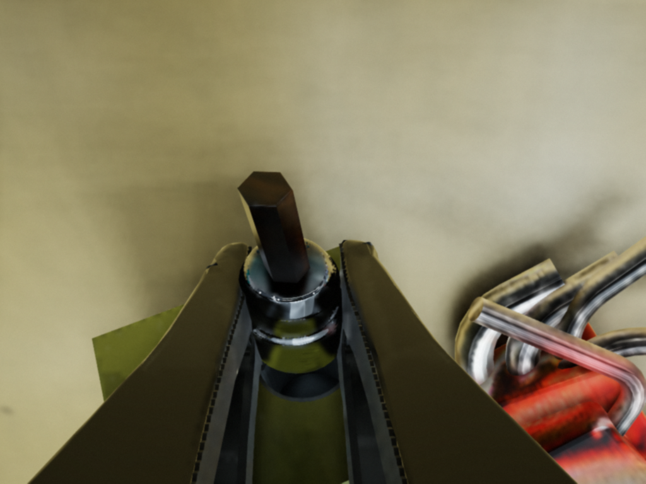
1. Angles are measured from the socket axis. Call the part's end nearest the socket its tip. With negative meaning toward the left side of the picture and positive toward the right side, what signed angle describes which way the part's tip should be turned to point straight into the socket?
+2°
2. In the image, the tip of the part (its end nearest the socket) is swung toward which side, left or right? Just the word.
left
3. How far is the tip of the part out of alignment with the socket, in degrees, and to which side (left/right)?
2 degrees, left
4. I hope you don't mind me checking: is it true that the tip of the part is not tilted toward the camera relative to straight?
Yes
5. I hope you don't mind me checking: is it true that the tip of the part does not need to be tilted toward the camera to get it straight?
No
